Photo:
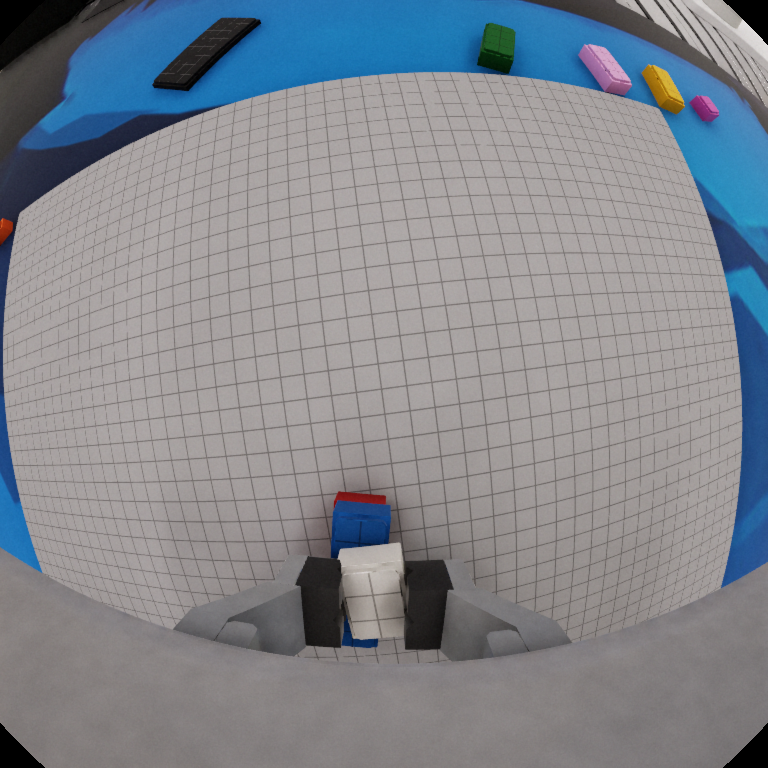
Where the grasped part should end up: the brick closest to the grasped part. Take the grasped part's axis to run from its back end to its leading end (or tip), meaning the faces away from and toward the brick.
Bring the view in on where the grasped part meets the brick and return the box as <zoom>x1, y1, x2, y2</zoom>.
<zoom>220, 440, 500, 720</zoom>
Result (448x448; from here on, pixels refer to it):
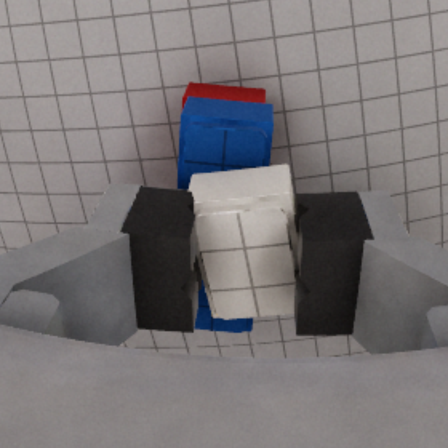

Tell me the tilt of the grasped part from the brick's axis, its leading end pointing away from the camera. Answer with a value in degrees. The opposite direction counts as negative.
-1

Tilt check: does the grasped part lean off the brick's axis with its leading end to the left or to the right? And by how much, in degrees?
0°

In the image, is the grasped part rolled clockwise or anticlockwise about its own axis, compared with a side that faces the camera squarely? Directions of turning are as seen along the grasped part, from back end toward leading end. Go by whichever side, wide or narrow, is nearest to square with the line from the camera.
Anticlockwise

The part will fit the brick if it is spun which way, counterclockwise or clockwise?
clockwise

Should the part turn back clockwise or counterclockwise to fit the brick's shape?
clockwise

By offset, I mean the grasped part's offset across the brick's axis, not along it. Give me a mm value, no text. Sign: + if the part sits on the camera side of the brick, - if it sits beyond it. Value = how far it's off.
5.7

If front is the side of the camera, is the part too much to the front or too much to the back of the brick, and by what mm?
Too much to the front, 5.7 mm.
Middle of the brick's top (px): (217, 242)
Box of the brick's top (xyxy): [175, 123, 268, 335]
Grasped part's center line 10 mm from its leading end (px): (249, 262)
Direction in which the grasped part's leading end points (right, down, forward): [0.00, -0.02, 1.00]
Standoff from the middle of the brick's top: 3.2 mm
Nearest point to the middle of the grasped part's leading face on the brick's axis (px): (216, 251)
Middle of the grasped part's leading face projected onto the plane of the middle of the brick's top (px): (251, 219)
